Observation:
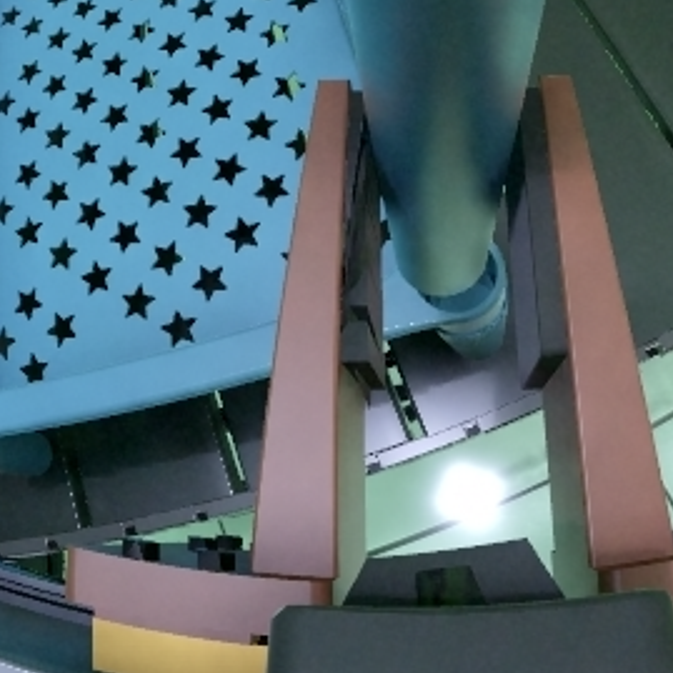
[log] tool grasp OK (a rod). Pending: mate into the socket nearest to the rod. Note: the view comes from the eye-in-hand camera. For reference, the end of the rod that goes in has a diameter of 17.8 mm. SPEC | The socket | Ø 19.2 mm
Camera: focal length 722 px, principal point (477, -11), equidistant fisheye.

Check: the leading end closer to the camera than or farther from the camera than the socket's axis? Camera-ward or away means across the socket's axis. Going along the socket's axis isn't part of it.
Closer

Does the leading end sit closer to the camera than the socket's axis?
Yes

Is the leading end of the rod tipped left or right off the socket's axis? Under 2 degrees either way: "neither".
Left

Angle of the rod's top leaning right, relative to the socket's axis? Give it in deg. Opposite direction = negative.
7
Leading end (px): (441, 255)
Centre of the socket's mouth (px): (454, 272)
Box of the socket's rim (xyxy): [413, 233, 496, 311]
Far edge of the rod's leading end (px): (427, 216)
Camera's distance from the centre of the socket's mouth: 17.1 cm
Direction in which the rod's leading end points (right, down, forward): [-0.05, 0.65, 0.76]
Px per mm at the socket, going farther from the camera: 4.0
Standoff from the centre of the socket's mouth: 29 mm
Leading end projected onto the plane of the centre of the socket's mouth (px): (456, 295)
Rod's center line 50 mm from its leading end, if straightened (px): (396, 132)
